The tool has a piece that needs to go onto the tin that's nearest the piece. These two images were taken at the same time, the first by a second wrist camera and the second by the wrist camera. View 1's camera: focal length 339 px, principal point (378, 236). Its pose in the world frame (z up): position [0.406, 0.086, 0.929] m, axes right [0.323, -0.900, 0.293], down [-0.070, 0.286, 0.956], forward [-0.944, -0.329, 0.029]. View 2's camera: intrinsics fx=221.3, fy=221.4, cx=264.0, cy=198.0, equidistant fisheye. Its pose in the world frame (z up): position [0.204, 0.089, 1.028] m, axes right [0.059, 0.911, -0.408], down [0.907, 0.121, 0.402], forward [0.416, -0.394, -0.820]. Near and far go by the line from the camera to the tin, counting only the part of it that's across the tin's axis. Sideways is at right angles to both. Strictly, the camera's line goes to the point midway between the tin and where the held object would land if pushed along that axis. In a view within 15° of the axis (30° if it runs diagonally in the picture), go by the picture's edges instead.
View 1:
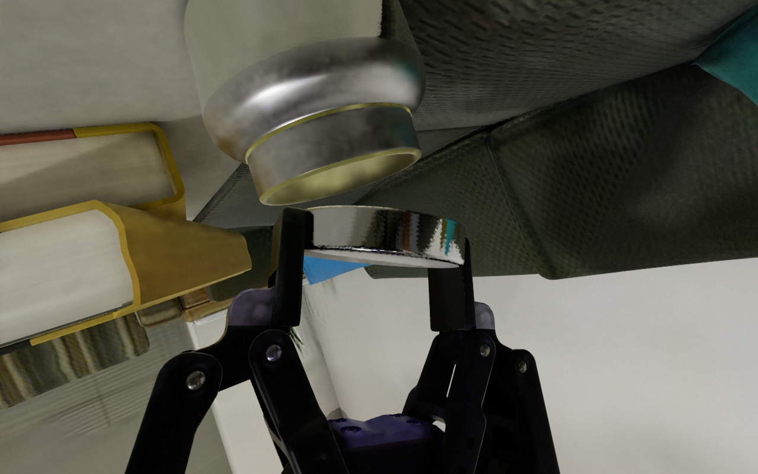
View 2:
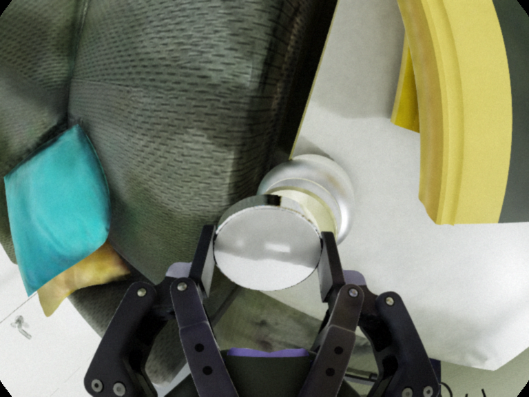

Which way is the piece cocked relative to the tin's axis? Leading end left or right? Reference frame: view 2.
left
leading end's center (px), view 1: (380, 225)
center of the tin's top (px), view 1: (343, 181)
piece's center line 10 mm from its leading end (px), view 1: (378, 250)
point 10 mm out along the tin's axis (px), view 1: (351, 207)
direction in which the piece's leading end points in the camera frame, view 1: [0.08, -0.99, 0.13]
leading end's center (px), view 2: (267, 241)
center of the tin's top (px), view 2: (292, 229)
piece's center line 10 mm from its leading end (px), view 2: (267, 252)
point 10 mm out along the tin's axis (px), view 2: (287, 237)
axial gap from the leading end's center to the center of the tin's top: 1.94 cm
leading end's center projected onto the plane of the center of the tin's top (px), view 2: (278, 225)
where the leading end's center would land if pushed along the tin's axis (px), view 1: (365, 176)
